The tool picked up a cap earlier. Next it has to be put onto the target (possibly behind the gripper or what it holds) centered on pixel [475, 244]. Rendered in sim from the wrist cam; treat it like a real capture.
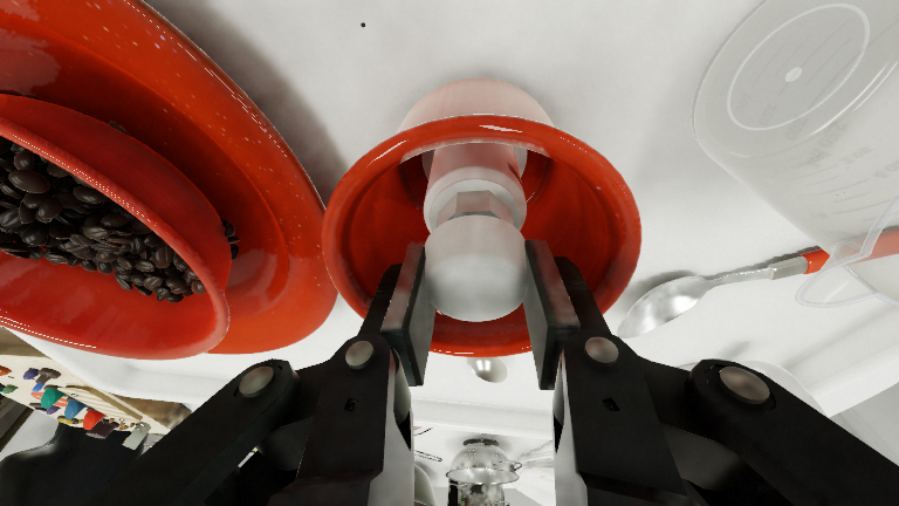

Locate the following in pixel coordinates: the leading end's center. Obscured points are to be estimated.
(474, 254)

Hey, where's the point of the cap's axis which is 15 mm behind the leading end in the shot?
(475, 293)

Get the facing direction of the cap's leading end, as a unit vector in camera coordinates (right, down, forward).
[0.04, -0.73, 0.68]

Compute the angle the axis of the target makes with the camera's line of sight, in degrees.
39°

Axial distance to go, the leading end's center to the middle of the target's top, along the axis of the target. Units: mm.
3.3 mm

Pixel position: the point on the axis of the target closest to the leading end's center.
(475, 250)

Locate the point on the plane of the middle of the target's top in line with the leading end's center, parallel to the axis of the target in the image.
(474, 247)

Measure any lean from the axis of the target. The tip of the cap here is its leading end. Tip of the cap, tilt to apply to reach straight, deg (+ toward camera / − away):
-6°

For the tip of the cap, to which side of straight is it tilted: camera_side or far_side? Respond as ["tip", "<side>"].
["tip", "camera_side"]

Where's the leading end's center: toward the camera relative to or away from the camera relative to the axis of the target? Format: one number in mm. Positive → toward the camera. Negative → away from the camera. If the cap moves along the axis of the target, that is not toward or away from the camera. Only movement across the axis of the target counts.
-1.5

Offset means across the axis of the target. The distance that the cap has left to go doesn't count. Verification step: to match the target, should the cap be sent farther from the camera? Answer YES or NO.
NO
